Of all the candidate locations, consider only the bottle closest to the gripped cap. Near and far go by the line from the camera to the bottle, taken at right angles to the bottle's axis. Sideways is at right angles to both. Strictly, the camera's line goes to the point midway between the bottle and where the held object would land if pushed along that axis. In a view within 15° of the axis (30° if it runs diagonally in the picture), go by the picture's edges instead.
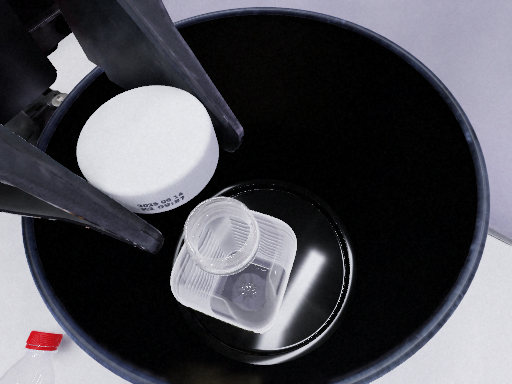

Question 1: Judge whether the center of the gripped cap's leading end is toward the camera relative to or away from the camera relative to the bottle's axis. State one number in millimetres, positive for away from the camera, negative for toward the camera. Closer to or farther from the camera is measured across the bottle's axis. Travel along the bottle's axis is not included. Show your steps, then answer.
Leading end at (158, 157), bottle at (218, 227)
Gap along the axis ≈ 60.0 mm
Pushed straight on, it lands at (199, 222)
Its miss has a component of 13.4 px away from the camera
Scale that way ≈ 1.81 px/mm
Offset = 13.4 / 1.81 = 7.4 mm
Answer: 7.4
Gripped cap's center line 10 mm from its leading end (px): (146, 138)
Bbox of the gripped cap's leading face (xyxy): [97, 110, 218, 213]
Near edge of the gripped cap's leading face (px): (183, 204)
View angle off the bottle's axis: 22 degrees
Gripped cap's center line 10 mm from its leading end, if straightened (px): (146, 138)
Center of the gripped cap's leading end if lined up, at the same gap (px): (187, 163)
